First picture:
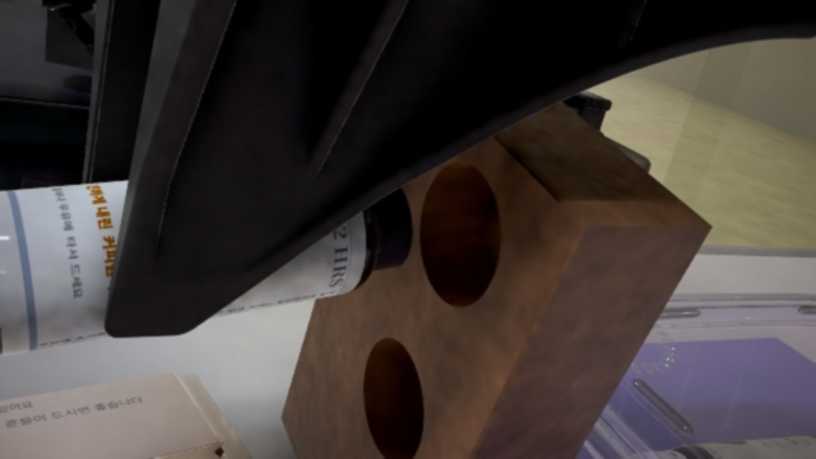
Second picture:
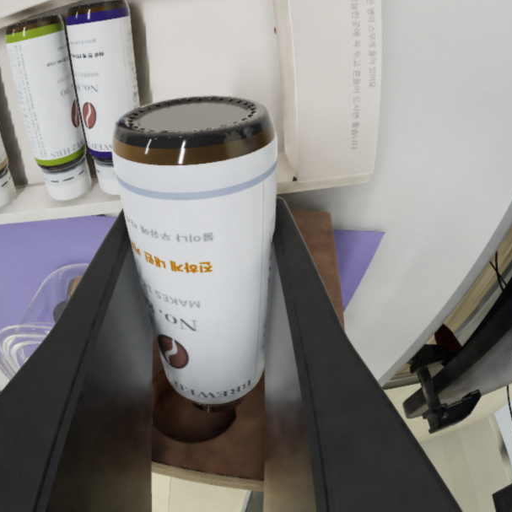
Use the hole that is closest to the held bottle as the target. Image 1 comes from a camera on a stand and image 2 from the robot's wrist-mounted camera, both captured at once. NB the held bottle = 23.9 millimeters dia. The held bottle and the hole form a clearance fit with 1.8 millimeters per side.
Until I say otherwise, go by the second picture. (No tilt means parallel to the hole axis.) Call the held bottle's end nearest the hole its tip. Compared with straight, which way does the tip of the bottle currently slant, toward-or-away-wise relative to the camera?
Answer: Toward the camera
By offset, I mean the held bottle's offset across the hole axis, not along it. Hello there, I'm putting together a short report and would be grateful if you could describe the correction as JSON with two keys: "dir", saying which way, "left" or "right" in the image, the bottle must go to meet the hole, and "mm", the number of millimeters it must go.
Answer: {"dir": "left", "mm": 6.8}
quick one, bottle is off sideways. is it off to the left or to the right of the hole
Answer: to the right
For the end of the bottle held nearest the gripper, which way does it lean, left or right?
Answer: left
